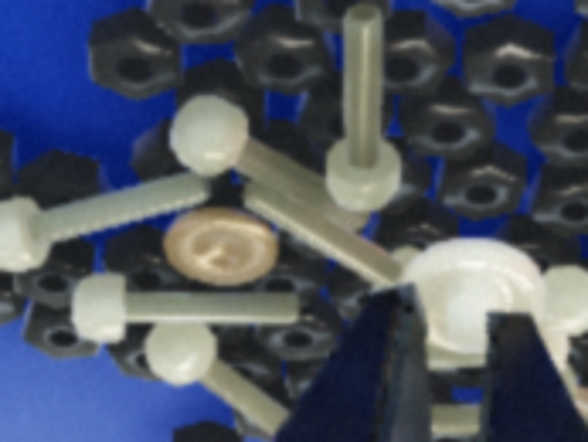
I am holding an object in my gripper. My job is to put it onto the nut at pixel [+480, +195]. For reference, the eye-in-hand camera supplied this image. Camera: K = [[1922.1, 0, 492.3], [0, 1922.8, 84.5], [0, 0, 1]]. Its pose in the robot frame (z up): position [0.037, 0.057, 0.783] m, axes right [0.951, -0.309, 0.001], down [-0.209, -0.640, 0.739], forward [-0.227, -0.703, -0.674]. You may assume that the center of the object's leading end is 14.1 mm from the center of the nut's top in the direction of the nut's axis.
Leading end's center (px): (473, 289)
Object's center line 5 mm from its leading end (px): (470, 335)
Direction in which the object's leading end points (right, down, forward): [0.03, -0.64, 0.77]
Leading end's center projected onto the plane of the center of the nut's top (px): (474, 155)
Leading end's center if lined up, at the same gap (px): (480, 328)

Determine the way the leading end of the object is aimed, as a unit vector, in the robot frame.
[-0.01, -0.15, -0.99]

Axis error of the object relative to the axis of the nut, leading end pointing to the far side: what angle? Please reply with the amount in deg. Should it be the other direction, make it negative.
+8

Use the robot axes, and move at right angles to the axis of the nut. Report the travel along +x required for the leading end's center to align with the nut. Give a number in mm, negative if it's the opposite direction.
-1.2

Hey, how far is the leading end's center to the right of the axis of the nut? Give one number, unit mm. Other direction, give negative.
-0.6

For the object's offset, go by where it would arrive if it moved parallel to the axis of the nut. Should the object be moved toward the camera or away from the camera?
away from the camera

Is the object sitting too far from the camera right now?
No
